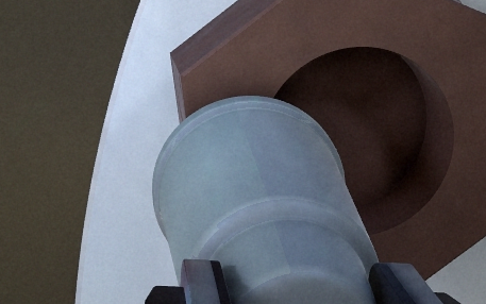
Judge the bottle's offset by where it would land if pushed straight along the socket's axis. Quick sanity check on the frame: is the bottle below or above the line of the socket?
Below
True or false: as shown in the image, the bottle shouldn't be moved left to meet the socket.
True
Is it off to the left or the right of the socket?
left
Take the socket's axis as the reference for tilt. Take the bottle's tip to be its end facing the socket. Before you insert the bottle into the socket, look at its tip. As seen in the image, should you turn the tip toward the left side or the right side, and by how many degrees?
The left side, 2 degrees
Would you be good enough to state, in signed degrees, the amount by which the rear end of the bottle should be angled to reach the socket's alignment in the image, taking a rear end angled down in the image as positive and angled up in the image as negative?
-4°
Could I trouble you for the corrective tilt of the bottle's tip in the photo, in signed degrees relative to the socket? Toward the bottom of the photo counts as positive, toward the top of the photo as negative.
+4°
